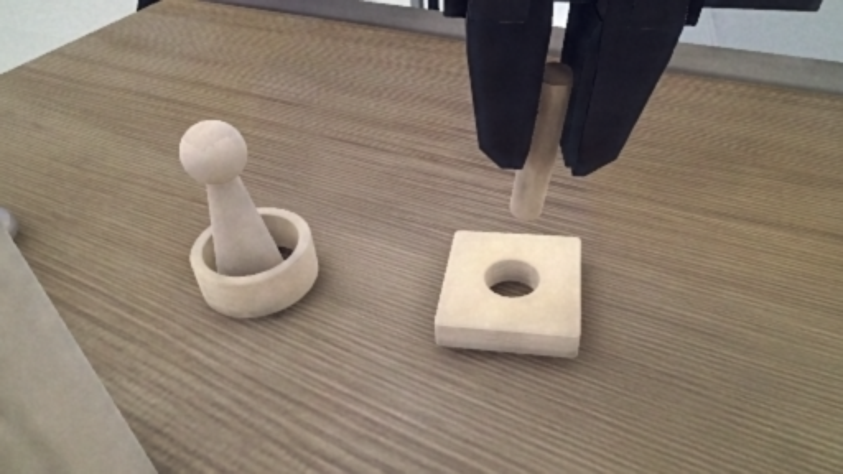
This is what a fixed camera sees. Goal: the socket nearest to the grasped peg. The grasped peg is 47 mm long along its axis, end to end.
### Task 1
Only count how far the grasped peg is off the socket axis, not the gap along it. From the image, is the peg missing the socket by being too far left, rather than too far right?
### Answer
No
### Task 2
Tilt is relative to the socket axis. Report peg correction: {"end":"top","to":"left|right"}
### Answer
{"end":"top","to":"left"}
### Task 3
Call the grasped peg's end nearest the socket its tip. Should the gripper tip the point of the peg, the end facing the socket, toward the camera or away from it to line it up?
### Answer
Toward the camera
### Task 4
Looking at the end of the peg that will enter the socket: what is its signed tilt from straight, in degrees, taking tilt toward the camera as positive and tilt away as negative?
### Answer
-11°
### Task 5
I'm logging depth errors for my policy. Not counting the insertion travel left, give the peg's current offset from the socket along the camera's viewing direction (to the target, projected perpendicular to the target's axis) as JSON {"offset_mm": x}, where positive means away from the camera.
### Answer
{"offset_mm": -6.6}
